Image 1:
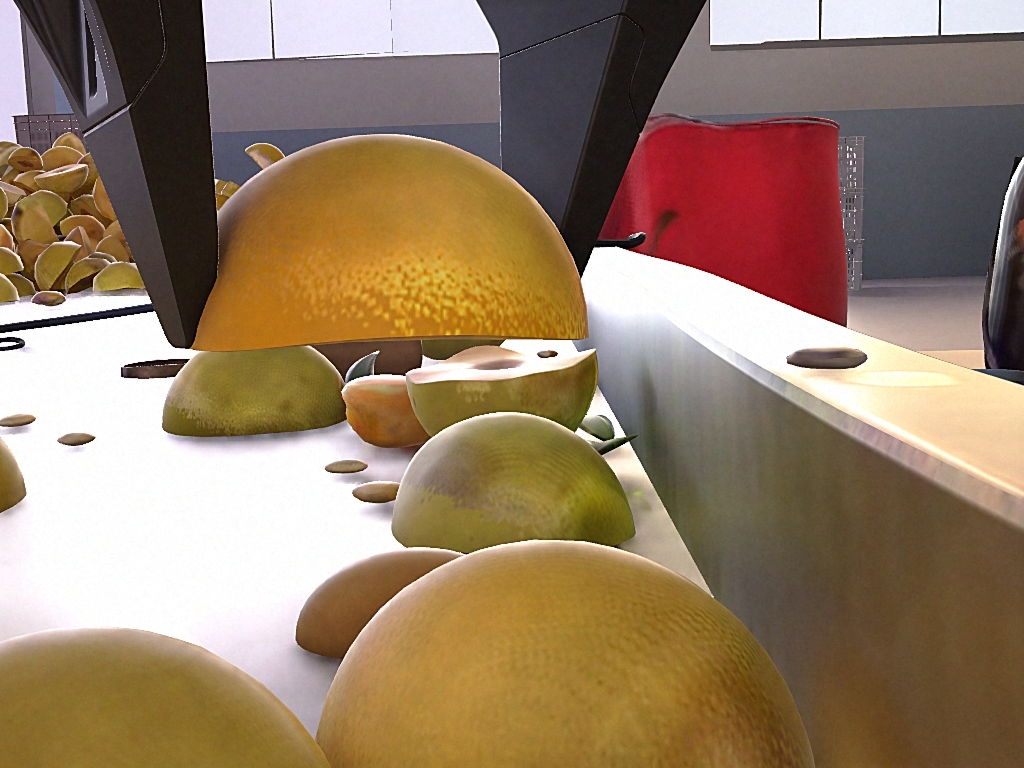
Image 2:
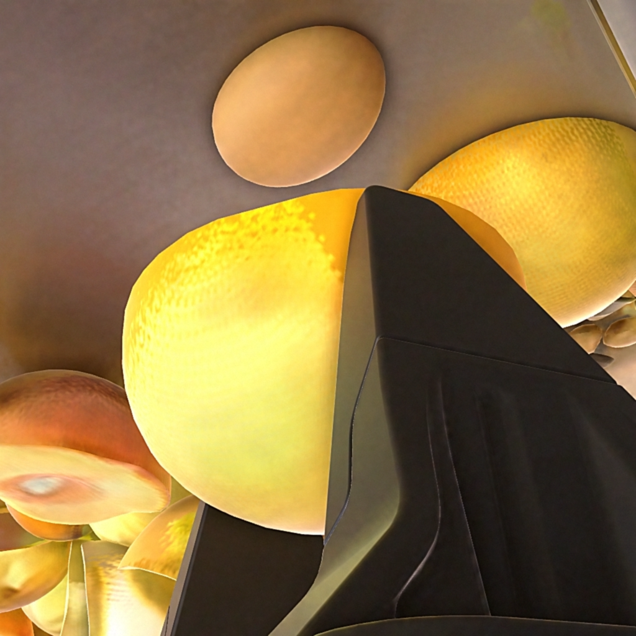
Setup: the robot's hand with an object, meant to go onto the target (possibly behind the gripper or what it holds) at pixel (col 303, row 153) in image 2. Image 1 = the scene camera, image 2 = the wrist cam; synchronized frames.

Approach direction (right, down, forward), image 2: [-0.09, -0.83, 0.55]
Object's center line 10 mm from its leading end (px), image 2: (331, 378)
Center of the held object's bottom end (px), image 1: (385, 343)
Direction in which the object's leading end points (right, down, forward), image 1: [0.01, 1.00, 0.08]
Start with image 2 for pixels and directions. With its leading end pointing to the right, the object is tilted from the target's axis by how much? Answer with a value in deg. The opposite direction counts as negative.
1
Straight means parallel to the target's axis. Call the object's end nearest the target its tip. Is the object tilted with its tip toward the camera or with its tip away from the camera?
It's tilted 4° with its tip away from the camera.
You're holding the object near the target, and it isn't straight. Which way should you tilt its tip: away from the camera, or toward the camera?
toward
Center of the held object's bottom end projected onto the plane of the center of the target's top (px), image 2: (308, 168)
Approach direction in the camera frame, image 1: [0.03, 0.99, 0.14]
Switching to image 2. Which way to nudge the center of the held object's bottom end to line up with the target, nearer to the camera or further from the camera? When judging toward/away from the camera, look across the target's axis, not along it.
Nearer
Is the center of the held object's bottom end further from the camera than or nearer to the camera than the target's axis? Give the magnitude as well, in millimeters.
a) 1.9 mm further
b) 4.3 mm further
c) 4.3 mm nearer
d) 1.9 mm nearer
b
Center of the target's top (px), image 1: (408, 553)
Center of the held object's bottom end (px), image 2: (326, 327)
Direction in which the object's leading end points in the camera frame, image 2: [-0.07, -0.79, 0.60]
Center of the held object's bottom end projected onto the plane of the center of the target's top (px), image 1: (396, 560)
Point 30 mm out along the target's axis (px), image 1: (399, 378)
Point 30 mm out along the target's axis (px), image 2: (317, 282)
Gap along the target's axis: 36.2 mm
